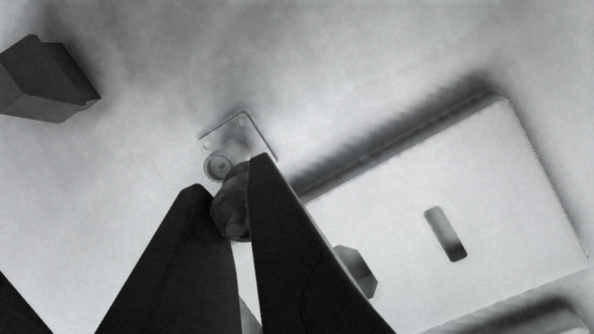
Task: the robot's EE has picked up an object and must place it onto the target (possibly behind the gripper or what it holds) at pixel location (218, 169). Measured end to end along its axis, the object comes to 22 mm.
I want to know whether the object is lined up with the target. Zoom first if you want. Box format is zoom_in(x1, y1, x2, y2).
zoom_in(180, 120, 340, 280)
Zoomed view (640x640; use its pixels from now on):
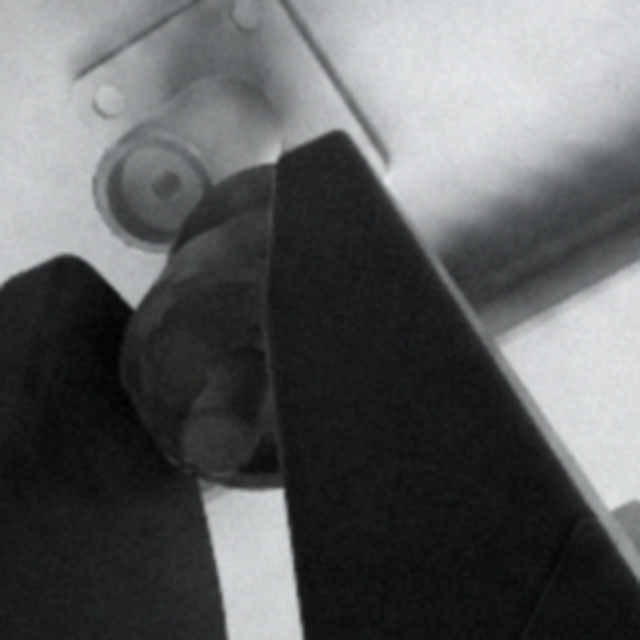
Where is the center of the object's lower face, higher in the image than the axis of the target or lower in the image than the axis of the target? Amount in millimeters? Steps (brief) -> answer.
Leading end at x=294, y=273, target at x=155, y=196
Gap along the axis ≈ 1.5 mm
Pushed straight on, it lands at x=300, y=264
Its miss has a component of 61.4 px toward the bottom of the picture
Scale that way ≈ 15.33 px/mm
Offset = 61.4 / 15.33 = 4.0 mm
Answer: Lower, 4.0 mm
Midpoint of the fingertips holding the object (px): x=211, y=270
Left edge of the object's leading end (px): x=176, y=270
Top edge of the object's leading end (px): x=290, y=159
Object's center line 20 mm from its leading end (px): x=225, y=422
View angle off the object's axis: 24°
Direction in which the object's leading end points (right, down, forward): [0.07, -0.31, 0.95]
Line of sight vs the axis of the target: 26°
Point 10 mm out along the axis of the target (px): x=95, y=250
